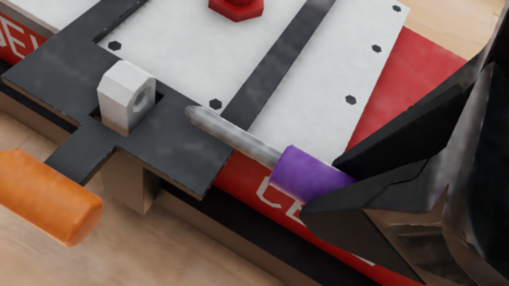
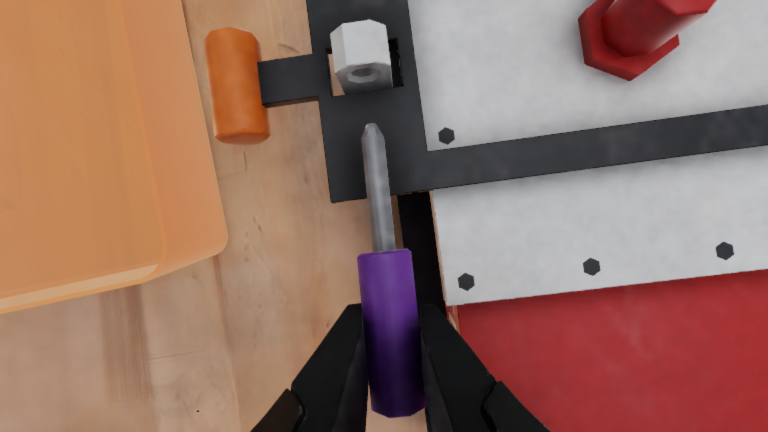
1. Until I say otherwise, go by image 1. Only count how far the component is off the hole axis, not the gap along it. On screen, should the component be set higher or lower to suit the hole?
lower
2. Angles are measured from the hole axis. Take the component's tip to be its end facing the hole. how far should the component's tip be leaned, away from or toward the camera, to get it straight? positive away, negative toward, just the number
-3°
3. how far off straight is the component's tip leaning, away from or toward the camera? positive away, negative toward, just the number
+3°
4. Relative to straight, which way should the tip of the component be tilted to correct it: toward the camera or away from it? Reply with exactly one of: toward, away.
toward
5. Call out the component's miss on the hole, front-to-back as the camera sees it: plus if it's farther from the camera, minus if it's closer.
-6.6 mm
